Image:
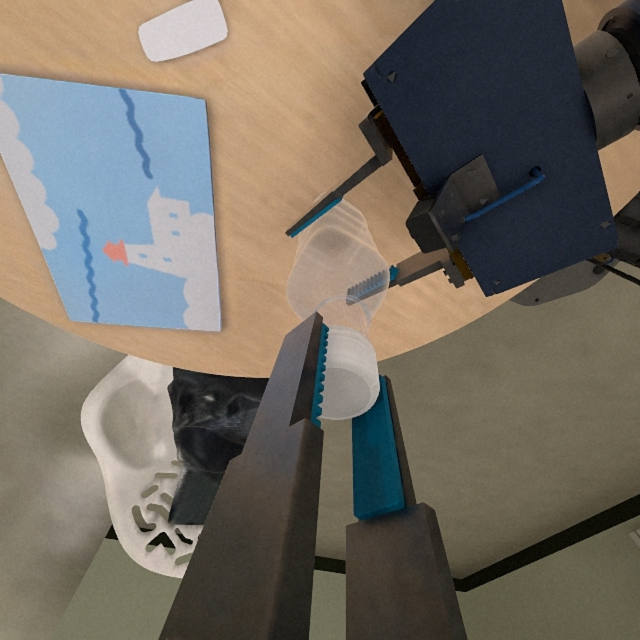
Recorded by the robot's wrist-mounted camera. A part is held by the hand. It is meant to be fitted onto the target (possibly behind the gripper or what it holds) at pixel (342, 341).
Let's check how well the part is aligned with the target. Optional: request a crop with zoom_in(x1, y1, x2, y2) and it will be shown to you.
zoom_in(250, 240, 420, 410)
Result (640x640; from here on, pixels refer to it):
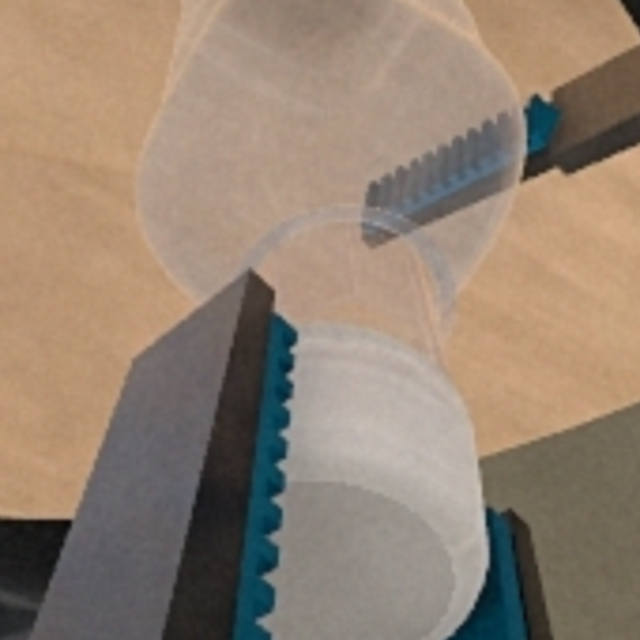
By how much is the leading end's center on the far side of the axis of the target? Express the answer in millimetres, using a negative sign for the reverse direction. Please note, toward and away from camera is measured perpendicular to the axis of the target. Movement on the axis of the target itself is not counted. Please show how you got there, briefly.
Leading end at [322, 430], target at [346, 381]
Gap along the axis ≈ 18.4 mm
Pushed straight on, it lands at [316, 335]
Its miss has a component of 48.2 px toward the camera
Scale that way ≈ 6.3 px/mm
Offset = 48.2 / 6.3 = 7.7 mm
=> -7.7
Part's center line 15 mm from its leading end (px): [317, 528]
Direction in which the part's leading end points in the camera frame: [0.07, -0.56, 0.83]
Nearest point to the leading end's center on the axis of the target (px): [356, 478]
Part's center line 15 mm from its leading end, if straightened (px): [328, 527]
